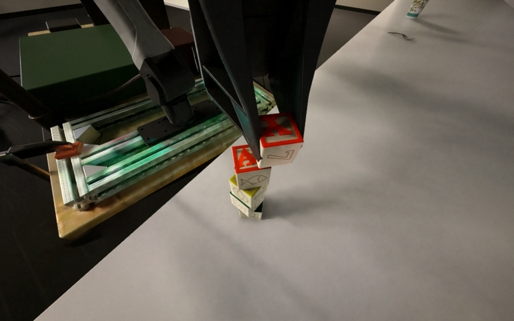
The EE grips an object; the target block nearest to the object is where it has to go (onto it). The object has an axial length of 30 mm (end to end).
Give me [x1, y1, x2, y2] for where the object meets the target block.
[190, 60, 340, 210]
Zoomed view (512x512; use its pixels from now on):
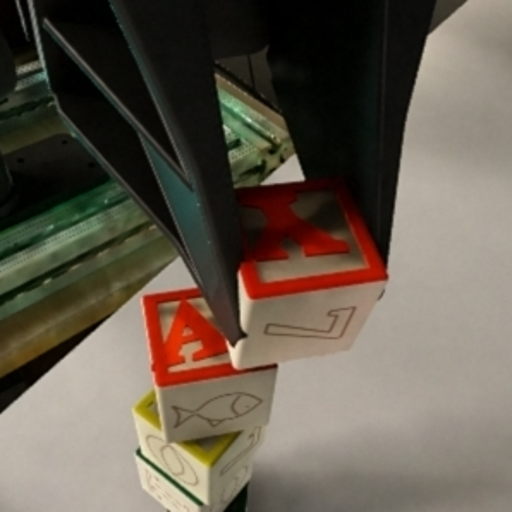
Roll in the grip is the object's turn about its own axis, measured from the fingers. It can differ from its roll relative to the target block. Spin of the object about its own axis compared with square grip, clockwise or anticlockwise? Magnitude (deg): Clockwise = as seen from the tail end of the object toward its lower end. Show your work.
Across its lower end, its midline runs from x=219, y=320 to x=332, y=302
Square in the fingers, that would run from x=222, y=326 to x=329, y=296
So it's rolled about 7° clockwise
Final answer: clockwise, 7°
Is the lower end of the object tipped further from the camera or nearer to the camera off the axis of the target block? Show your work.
If it were straight, the object would be seen about 41° from end-on
It's seen about 35° from end-on
Its tail end leans 41 - 35 = 6° nearer to the camera, so its lower end points further from the camera
Final answer: further
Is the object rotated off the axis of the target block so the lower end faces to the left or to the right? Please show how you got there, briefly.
Lower end at x=277, y=311
30 mm back along its center line: x=299, y=231
If it were straight, that would be at x=291, y=219
The difference has a component of 8.8 px to the right
At about 4.78 px/mm, that's 8.8 / 4.78 = 1.8 mm
Its tail end leans asin(1.8 / 30) = 3° that way, so its lower end points to the left
Final answer: left
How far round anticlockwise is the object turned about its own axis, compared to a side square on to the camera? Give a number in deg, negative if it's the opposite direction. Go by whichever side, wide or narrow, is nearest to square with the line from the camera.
29
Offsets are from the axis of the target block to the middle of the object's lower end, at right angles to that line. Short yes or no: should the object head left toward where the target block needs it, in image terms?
Yes
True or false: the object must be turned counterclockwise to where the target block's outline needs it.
False
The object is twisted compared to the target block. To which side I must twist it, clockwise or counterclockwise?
Clockwise
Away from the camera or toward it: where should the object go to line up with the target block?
Toward it
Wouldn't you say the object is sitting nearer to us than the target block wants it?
No
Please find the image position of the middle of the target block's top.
x=206, y=328
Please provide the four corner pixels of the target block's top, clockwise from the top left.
x=139, y=292, x=251, y=277, x=280, y=367, x=153, y=388
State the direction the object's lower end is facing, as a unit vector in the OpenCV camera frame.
[-0.08, 0.51, 0.86]
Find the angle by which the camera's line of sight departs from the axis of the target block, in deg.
38°
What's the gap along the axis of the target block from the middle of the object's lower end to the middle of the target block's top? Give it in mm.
2.0 mm
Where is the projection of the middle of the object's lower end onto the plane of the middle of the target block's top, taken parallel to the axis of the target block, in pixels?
x=276, y=316
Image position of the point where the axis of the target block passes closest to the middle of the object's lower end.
x=206, y=323
